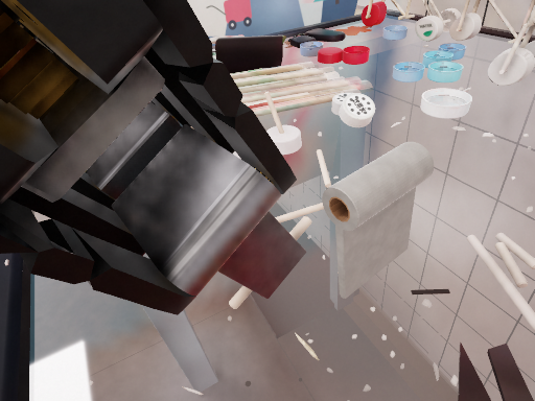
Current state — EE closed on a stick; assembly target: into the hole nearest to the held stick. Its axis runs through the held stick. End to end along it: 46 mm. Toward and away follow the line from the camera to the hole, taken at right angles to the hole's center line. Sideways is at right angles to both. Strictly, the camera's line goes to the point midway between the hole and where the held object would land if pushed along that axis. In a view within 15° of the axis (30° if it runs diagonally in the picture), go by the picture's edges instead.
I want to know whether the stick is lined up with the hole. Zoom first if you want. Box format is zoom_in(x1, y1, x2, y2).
zoom_in(260, 150, 370, 260)
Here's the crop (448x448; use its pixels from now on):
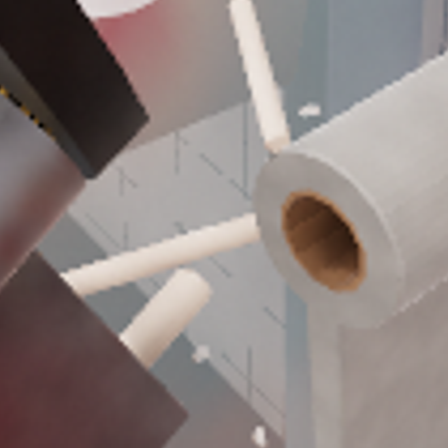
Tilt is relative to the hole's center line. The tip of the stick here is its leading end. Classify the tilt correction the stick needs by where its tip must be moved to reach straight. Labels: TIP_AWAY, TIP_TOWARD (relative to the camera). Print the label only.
TIP_AWAY
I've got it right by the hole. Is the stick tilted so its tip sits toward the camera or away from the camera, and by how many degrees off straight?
Tip toward the camera, 21.3°
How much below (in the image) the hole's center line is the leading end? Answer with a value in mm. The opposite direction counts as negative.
-3
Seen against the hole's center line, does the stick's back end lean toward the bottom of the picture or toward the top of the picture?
Down
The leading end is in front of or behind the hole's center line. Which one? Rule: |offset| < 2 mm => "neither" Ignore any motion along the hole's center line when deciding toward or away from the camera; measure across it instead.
Behind
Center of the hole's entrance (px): (322,241)
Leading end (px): (198,279)
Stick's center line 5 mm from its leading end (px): (165,316)
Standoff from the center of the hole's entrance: 11 mm
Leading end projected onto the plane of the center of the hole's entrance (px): (278,229)
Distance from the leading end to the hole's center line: 6 mm
